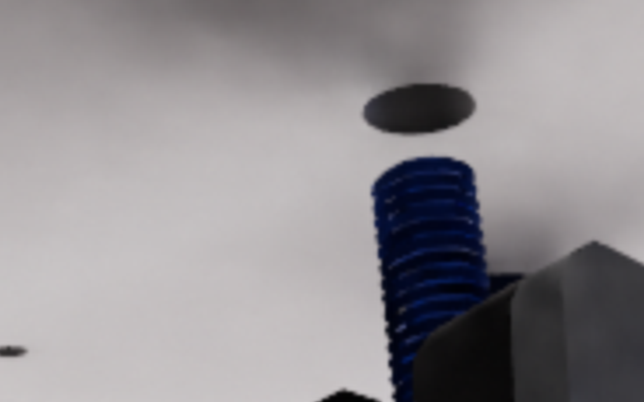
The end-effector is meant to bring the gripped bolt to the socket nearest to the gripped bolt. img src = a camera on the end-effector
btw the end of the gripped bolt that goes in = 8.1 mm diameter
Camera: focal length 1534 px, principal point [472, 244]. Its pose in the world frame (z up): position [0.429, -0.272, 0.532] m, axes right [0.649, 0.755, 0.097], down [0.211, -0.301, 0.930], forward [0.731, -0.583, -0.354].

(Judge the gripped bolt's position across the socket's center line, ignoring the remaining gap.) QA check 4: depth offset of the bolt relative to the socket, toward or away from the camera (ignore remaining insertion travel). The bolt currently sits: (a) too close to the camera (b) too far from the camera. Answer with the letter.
a
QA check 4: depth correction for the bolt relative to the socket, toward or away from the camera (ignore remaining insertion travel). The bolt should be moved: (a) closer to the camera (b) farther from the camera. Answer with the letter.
b
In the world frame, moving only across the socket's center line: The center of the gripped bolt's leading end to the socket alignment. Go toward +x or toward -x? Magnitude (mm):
+x, 1.5 mm
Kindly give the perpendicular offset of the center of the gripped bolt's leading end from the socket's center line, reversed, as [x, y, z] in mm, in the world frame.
[1.5, -1.0, 0.0]
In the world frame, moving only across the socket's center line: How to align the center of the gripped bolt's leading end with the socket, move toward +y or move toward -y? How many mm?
-y, 1.0 mm
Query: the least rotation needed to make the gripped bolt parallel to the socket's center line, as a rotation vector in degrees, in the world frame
[4, 3, 0]
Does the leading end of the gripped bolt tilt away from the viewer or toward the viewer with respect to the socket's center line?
Away
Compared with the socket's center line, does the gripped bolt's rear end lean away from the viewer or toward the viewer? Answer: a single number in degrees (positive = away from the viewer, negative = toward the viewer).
-5.3
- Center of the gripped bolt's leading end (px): [422, 179]
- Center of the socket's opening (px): [419, 111]
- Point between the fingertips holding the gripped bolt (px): [451, 365]
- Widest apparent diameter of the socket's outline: 112 px
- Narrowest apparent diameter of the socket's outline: 49 px
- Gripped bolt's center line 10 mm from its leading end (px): [436, 297]
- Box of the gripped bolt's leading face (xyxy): [370, 153, 474, 204]
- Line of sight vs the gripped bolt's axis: 61.4°
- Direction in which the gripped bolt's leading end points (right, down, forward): [-0.12, -0.89, 0.44]
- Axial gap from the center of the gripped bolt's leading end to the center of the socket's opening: 6.7 mm
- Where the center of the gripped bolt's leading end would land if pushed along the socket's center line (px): [415, 101]
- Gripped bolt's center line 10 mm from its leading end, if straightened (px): [434, 302]
